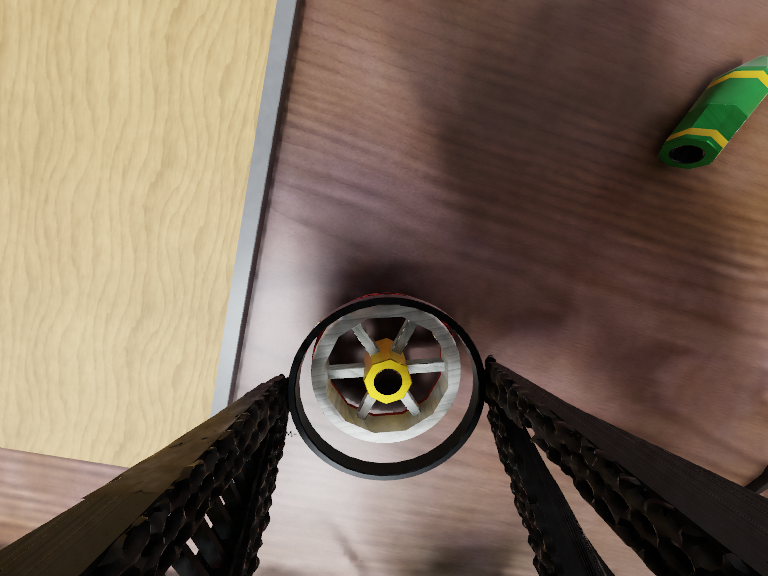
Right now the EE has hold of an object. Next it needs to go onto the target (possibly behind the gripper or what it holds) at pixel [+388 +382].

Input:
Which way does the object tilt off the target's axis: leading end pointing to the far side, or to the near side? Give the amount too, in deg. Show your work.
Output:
If it were straight, the object would be seen about 31° from end-on
It's seen about 30° from end-on
Its back end leans 31 - 30 = 1° to the near side, so its leading end points to the far side
Final answer: Far side, 1°
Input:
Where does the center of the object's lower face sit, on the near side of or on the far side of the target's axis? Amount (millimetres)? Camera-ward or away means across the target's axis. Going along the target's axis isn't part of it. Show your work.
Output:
Leading end at (387, 386), target at (388, 382)
Gap along the axis ≈ 6.9 mm
Pushed straight on, it lands at (386, 376)
Its miss has a component of 5.9 px to the near side
Scale that way ≈ 2.23 px/mm
Offset = 5.9 / 2.23 = 2.6 mm
Final answer: Near side, 2.6 mm
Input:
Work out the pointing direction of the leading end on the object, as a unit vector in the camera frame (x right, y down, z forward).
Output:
[-0.04, -0.16, 0.99]
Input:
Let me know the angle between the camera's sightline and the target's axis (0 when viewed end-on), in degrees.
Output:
30°
